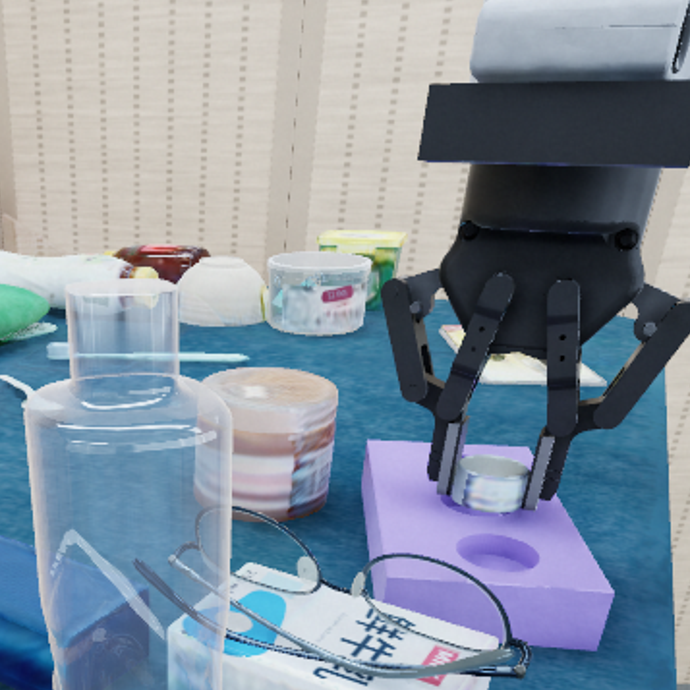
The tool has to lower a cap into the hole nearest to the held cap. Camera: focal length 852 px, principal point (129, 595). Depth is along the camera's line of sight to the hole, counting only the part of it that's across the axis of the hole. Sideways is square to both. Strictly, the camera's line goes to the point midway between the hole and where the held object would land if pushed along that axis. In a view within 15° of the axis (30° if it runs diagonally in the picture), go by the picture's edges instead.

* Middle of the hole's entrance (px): (477, 501)
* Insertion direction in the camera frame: [0.02, 0.86, 0.51]
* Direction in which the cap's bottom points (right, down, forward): [0.00, 0.88, 0.48]
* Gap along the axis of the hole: 3.6 mm
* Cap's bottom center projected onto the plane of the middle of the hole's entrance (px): (484, 506)
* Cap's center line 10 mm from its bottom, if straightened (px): (490, 481)
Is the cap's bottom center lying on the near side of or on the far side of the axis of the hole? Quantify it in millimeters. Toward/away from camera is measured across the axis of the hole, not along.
Can't tell exactly from this view: somewhere between 14.0 mm to the near side and 2.0 mm to the near side. A closer look or another angle would help.
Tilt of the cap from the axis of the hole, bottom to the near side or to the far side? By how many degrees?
2° to the near side
